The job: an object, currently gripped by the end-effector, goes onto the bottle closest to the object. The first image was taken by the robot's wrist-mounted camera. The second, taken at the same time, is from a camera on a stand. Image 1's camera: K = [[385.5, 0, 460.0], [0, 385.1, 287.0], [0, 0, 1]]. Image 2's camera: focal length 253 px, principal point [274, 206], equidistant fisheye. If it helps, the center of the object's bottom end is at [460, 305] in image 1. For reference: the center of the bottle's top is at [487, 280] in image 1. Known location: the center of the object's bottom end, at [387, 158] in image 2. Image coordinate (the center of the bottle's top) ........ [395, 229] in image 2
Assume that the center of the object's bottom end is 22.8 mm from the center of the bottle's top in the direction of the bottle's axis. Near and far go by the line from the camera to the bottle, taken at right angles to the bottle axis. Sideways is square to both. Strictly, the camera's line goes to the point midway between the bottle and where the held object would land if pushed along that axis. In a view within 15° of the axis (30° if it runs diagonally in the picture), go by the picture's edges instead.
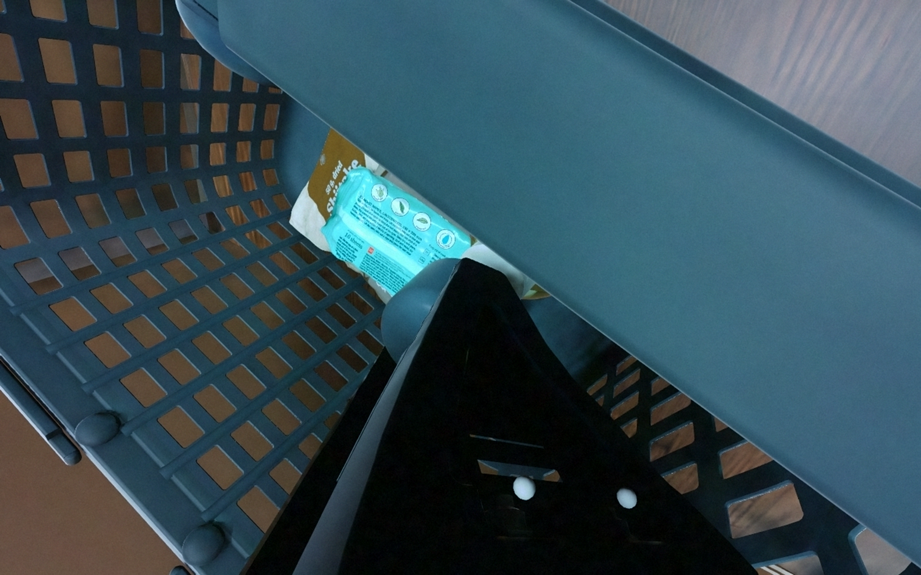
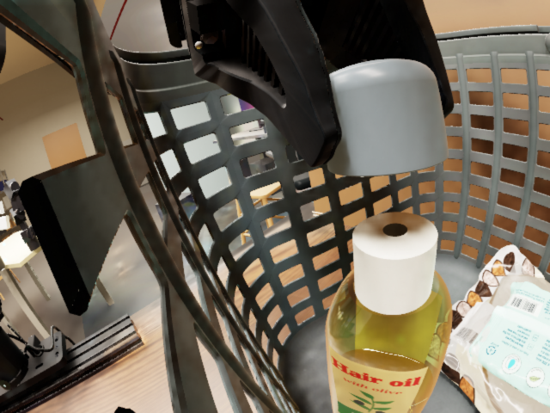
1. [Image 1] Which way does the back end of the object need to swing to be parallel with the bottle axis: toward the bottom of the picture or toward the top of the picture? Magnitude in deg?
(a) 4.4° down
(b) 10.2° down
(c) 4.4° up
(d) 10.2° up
c
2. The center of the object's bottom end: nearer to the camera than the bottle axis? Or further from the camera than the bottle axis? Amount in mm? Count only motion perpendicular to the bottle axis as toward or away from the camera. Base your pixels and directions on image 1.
nearer, 1.7 mm
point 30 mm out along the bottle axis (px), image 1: [446, 318]
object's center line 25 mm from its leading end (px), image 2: [370, 67]
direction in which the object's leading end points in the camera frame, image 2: [0.24, 0.92, 0.31]
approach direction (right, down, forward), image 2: [0.22, 0.90, 0.38]
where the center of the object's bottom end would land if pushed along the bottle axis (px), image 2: [391, 231]
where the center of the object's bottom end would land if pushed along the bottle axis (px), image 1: [490, 278]
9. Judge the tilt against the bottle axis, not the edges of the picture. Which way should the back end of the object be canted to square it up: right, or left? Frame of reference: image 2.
It should be canted right.
